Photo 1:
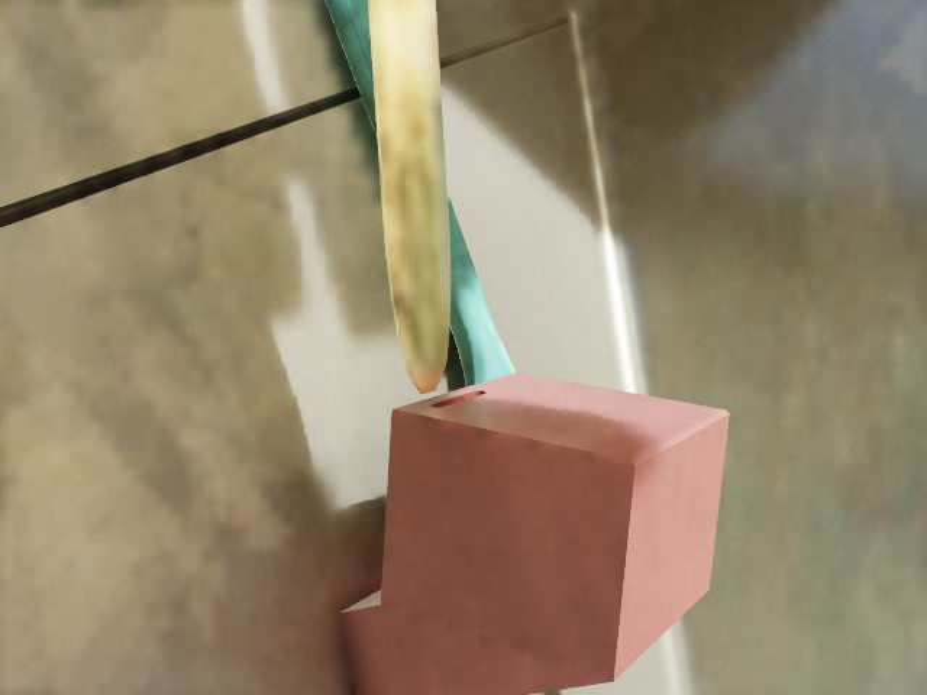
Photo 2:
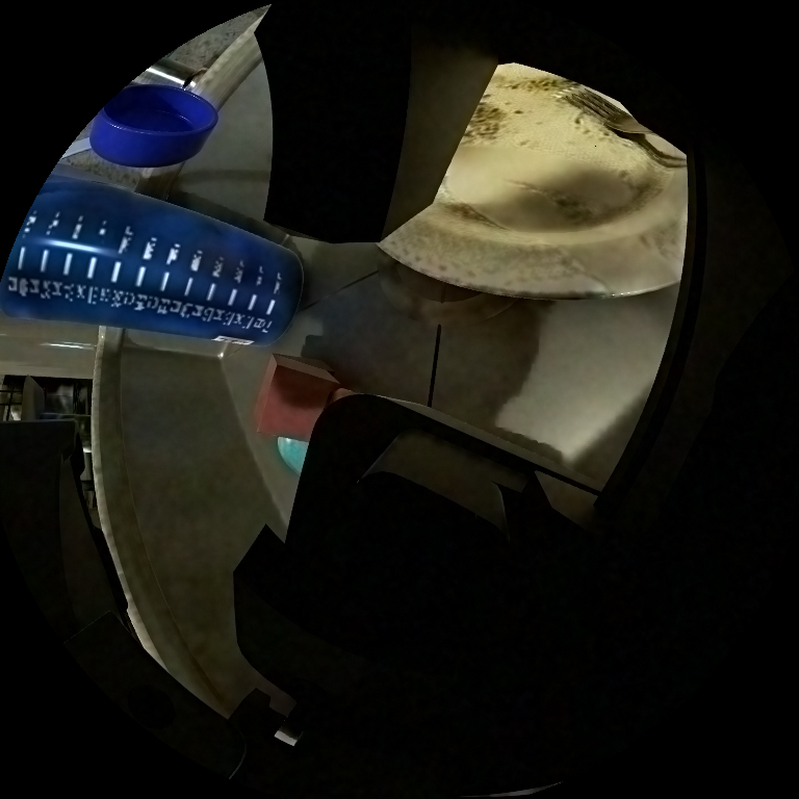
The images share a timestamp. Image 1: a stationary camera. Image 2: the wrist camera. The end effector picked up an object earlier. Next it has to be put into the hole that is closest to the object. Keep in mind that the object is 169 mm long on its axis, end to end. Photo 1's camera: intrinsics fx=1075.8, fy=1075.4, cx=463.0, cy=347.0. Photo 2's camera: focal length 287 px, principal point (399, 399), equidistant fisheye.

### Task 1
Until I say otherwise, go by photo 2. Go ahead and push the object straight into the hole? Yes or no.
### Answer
No. Swing the object's back end 7.3 deg left and 6.9 deg up in the image, pivoting on its leading end. Shift the object 4.6 mm left and 6.0 mm down in the image. Then guide it straight in.
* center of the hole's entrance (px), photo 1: (459, 398)
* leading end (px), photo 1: (427, 392)
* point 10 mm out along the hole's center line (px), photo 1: (463, 338)
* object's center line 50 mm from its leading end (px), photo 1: (410, 71)
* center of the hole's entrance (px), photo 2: (327, 403)
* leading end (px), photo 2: (334, 393)
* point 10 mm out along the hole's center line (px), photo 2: (332, 409)
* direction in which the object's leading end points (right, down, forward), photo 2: [-0.60, -0.42, 0.68]
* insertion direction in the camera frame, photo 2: [-0.49, -0.34, 0.80]
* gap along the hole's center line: 2.0 mm
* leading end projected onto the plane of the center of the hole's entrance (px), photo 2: (333, 392)
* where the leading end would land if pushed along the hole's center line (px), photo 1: (427, 405)

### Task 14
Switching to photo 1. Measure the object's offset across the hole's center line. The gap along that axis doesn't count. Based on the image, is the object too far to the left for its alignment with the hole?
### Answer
Yes

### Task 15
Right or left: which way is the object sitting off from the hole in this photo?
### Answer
left
